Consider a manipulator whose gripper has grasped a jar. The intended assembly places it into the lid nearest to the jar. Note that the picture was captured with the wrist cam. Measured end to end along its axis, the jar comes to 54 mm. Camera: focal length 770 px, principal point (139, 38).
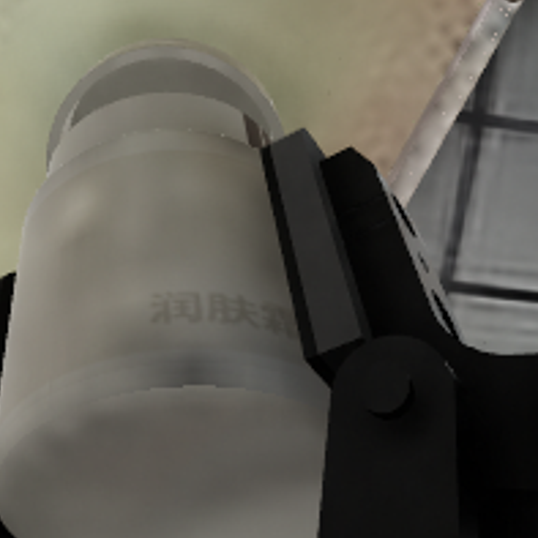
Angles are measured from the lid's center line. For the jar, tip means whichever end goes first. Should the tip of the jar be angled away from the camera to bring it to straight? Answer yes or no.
yes
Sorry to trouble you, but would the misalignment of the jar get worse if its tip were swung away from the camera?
No
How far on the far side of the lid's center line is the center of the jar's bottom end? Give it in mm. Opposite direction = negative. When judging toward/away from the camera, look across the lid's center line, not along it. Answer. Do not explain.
0
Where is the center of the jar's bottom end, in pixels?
(164, 186)
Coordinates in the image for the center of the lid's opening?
(165, 166)
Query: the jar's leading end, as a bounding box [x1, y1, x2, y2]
[46, 92, 281, 265]
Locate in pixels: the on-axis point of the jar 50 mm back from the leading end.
(182, 471)
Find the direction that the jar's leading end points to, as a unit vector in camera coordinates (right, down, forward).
[-0.02, -0.54, 0.84]
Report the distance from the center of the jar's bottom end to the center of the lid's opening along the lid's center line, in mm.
11 mm
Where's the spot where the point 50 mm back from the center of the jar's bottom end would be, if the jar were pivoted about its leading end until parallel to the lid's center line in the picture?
(136, 329)
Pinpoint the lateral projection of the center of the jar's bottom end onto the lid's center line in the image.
(162, 185)
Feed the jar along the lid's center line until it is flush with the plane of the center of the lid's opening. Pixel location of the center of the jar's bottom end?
(167, 167)
